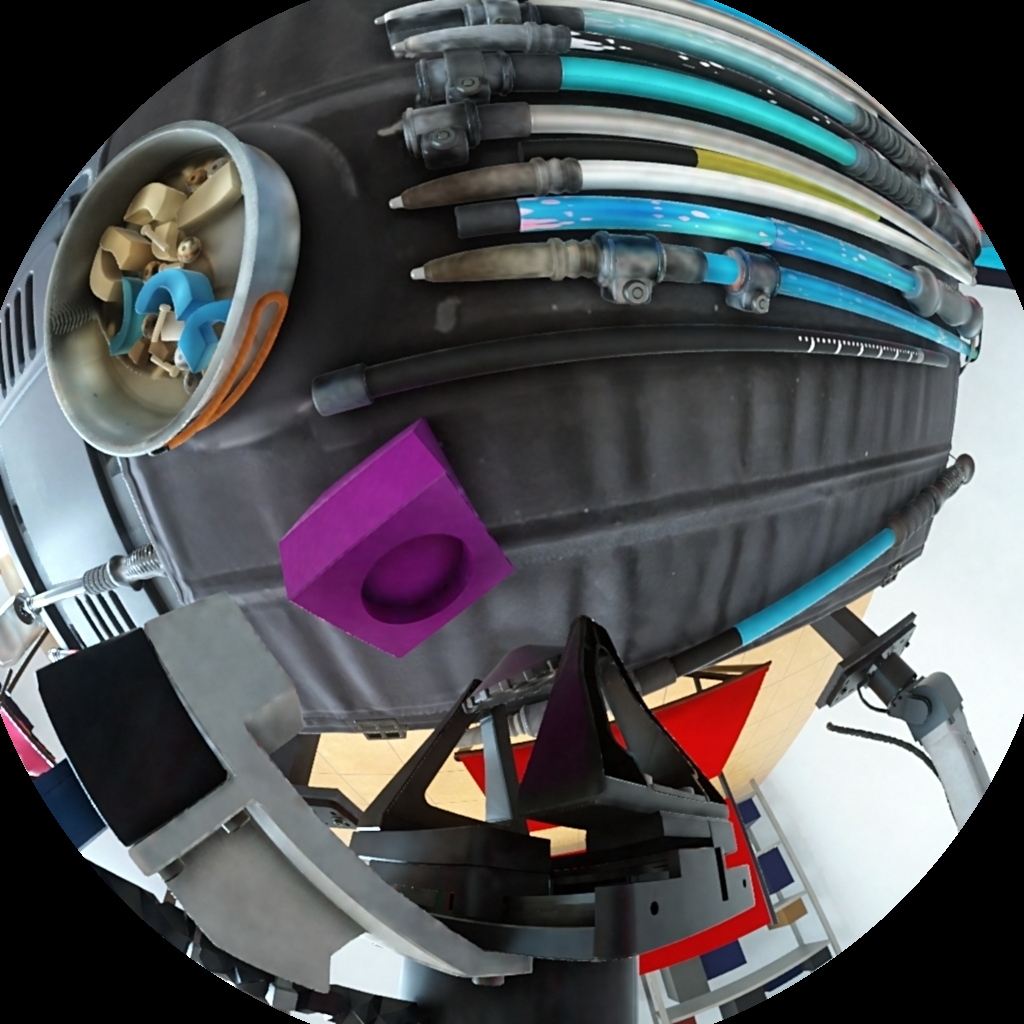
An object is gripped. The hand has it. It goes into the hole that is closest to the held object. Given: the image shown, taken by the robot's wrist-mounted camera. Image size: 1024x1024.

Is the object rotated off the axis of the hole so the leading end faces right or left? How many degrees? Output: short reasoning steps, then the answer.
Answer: Leading end at (518, 650)
10 mm back along its center line: (529, 674)
If it were straight, that would be at (533, 670)
The difference has a component of 5.4 px left
At about 2.73 px/mm, that's 5.4 / 2.73 = 2.0 mm
Its back end leans asin(2.0 / 10) = 12° that way, so its leading end points right
Answer: 12° right
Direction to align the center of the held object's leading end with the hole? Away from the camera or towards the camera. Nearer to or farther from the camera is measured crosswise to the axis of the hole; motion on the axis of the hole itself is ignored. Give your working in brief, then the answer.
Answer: Leading end at (518, 650), hole at (419, 583)
Gap along the axis ≈ 30.5 mm
Pushed straight in, it lands at (478, 595)
Its miss has a component of 41.7 px away from the camera
Scale that way ≈ 1.52 px/mm
Offset = 41.7 / 1.52 = 27.4 mm
Answer: Towards
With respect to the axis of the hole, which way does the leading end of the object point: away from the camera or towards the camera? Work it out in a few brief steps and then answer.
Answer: Leading end at (518, 650)
10 mm back along its center line: (529, 674)
If it were straight, that would be at (533, 670)
The difference has a component of 1.8 px away from the camera
At about 0.88 px/mm, that's 1.8 / 0.88 = 2.0 mm
Its back end leans asin(2.0 / 10) = 12° that way, so its leading end points towards the camera
Answer: Towards
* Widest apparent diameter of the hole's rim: 121 px
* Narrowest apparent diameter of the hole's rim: 79 px
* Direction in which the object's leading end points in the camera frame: [-0.39, -0.77, 0.51]
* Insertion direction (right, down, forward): [-0.53, -0.56, 0.64]
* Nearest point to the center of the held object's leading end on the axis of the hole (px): (458, 649)
